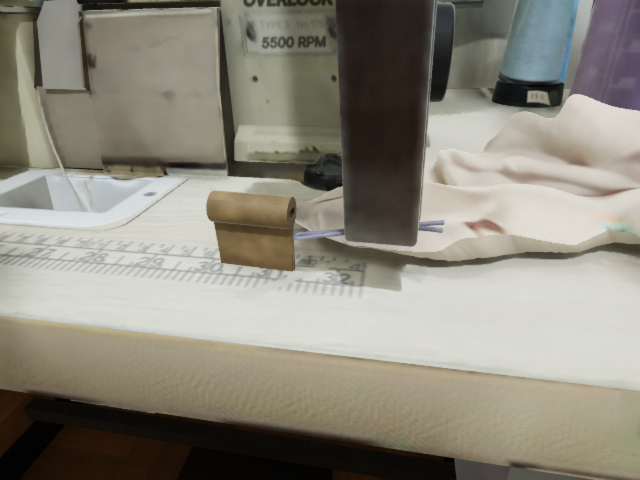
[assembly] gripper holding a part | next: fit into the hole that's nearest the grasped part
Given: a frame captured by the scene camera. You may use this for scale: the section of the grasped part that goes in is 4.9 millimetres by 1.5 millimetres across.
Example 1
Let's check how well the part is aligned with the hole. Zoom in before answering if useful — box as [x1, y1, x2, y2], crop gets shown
[260, 190, 360, 290]
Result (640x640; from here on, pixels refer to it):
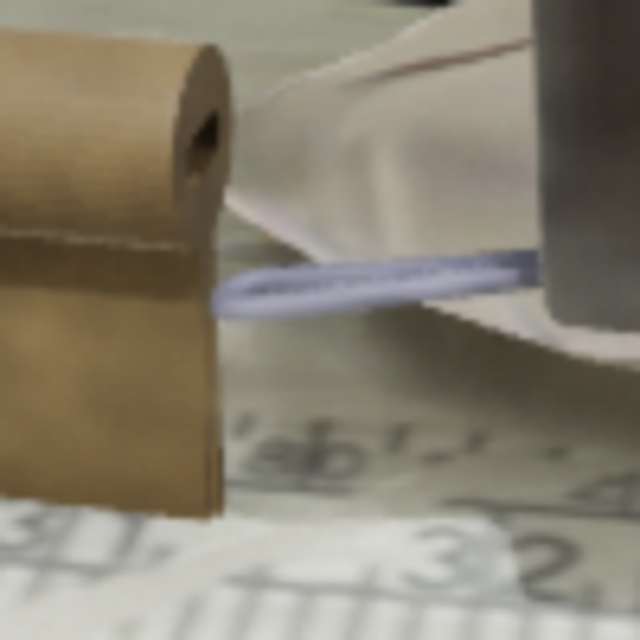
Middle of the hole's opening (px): (203, 147)
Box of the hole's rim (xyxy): [187, 110, 219, 185]
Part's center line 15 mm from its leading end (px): (476, 276)
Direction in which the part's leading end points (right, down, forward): [-0.95, 0.08, 0.30]
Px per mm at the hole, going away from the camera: 5.2
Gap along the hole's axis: 2.1 mm
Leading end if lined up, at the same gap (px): (239, 150)
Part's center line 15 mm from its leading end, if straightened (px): (481, 326)
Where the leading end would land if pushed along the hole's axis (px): (175, 295)
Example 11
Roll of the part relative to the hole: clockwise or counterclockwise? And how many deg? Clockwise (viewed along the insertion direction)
Can't tell exactly from this view: somewhere between 11.0° clockwise and 23.0° counterclockwise. I'd look again from closer, or from another side.
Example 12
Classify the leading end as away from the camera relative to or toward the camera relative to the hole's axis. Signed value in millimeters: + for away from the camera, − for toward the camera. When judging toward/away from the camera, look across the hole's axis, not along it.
-2.7
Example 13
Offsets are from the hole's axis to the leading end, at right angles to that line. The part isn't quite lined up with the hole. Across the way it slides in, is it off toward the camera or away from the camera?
toward
